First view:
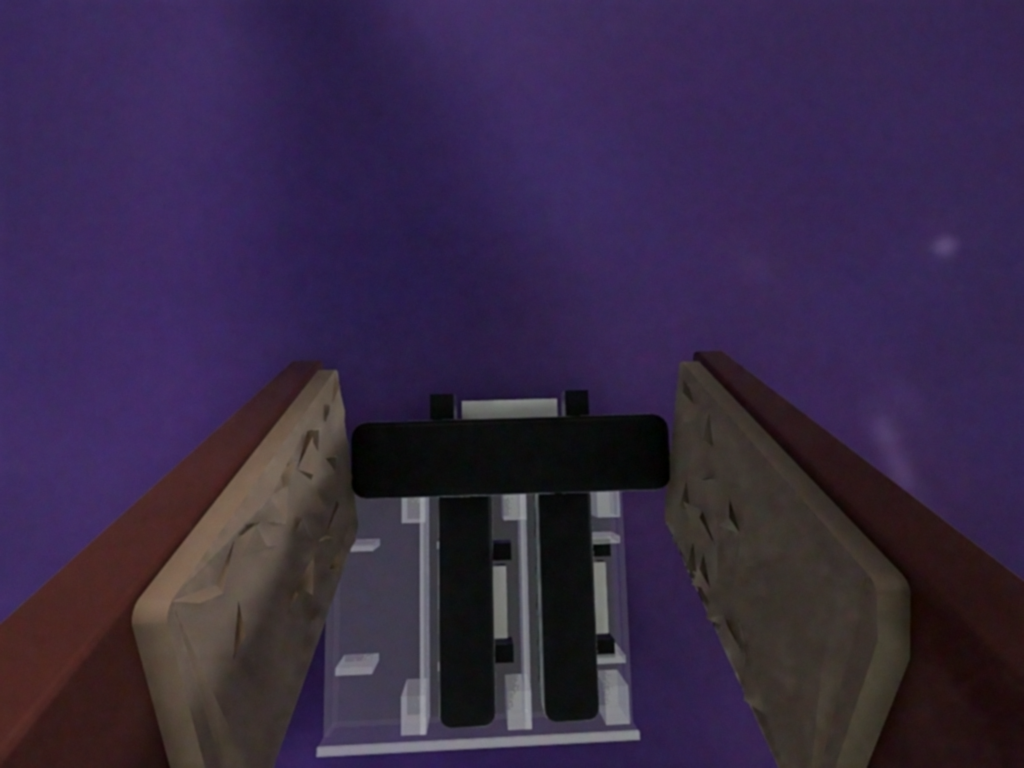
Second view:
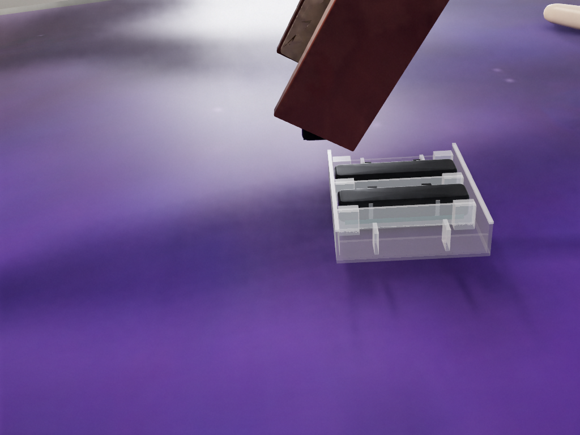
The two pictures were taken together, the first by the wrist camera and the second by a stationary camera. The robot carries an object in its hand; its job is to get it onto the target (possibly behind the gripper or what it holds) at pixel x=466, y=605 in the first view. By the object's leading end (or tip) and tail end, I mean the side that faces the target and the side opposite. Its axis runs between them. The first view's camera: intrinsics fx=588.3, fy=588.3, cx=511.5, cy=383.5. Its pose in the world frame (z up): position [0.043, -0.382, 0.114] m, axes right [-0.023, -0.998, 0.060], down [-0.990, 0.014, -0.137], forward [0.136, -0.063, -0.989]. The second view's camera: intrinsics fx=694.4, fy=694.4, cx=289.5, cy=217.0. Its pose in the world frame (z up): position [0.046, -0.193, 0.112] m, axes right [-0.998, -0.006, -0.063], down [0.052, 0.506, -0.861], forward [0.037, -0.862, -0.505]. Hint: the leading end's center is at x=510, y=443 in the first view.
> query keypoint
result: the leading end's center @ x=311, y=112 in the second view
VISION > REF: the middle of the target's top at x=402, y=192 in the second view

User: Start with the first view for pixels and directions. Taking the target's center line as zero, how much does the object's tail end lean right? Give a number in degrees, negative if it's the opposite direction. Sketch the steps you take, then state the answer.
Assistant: Leading end at x=510, y=443
10 mm back along its center line: x=511, y=443
If it were straight, that would be at x=514, y=440
The difference has a component of 3.9 px left
At about 8.45 px/mm, that's 3.9 / 8.45 = 0.5 mm
Its tail end leans asin(0.5 / 10) = 3° that way, so its leading end points right
=> -3
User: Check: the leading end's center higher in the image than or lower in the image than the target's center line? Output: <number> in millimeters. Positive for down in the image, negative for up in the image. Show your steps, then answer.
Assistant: Leading end at x=510, y=443, target at x=466, y=605
Gap along the axis ≈ 25.0 mm
Pushed straight on, it lands at x=502, y=448
Its miss has a component of 156.6 px up in the image
Scale that way ≈ 5.9 px/mm
Offset = 156.6 / 5.9 = 26.5 mm
=> -26.5
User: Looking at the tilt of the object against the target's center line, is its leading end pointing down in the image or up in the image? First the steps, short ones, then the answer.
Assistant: Leading end at x=510, y=443
10 mm back along its center line: x=511, y=443
If it were straight, that would be at x=514, y=440
The difference has a component of 2.5 px down in the image
At about 8.5 px/mm, that's 2.5 / 8.5 = 0.3 mm
Its tail end leans asin(0.3 / 10) = 2° that way, so its leading end points up in the image
=> Up
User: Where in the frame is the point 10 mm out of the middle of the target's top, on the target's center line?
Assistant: x=465, y=621
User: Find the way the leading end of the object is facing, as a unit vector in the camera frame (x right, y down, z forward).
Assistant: [-0.01, 0.11, 0.99]
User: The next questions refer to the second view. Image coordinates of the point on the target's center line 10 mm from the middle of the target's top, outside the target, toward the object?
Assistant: x=403, y=163
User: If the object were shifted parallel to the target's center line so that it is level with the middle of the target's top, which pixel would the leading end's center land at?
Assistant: x=315, y=187
